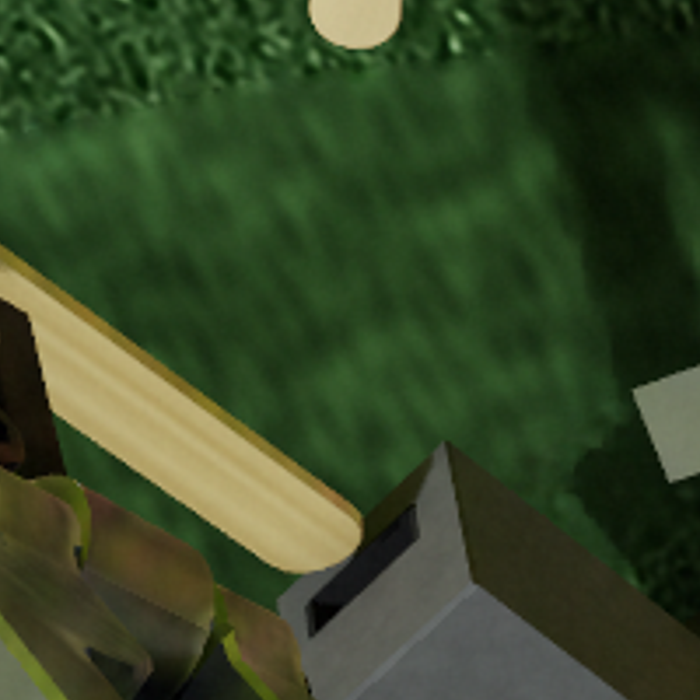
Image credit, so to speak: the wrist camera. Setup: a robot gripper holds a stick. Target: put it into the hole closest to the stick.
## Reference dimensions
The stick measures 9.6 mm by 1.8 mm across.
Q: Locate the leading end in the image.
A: x=339, y=555
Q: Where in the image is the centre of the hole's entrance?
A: x=361, y=571
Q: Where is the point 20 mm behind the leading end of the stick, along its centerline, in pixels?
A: x=196, y=451
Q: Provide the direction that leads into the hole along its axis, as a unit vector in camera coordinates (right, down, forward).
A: [0.74, 0.62, 0.28]
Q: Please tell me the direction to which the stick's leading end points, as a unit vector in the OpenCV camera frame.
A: [0.63, 0.57, 0.53]
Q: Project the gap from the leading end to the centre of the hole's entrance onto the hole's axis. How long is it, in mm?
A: 3 mm
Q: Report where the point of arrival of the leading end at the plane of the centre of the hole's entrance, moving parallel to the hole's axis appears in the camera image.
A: x=359, y=570
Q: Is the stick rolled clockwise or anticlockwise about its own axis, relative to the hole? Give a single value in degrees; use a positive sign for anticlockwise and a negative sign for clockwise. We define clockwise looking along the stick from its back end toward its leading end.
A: -12
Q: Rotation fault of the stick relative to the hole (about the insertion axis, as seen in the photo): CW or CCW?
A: CW
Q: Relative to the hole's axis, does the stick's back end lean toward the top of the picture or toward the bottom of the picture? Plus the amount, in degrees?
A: 1° down
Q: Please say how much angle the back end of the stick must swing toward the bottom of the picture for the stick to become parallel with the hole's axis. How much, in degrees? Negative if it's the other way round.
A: -1
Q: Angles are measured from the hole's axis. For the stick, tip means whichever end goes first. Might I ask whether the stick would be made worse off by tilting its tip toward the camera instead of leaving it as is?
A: No
